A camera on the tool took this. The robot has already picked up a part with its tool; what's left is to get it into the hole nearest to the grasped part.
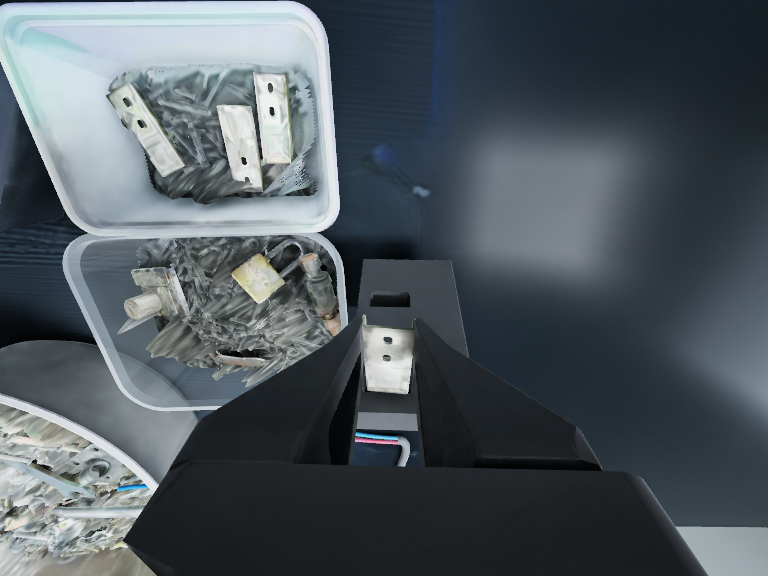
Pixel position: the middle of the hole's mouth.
(387, 379)

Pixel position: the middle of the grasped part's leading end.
(388, 385)

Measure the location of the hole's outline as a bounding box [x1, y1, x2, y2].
[362, 367, 413, 392]

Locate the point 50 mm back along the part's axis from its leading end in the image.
(388, 327)

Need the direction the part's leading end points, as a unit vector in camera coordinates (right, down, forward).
[0.00, 0.68, 0.73]

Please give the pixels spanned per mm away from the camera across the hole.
1.8

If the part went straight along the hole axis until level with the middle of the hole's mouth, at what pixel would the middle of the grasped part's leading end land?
(388, 387)

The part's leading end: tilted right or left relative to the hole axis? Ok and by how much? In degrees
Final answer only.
0°

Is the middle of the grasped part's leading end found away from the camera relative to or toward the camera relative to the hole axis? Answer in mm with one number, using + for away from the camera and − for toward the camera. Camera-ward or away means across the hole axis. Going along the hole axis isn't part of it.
-4.6

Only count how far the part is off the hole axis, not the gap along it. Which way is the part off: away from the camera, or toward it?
toward

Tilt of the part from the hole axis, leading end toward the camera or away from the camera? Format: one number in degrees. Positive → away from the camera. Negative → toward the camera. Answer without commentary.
1

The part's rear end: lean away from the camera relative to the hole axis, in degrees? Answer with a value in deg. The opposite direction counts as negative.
-1

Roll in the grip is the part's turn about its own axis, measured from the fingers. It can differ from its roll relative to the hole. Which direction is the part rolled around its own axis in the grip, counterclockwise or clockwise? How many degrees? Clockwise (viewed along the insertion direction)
clockwise, 4°
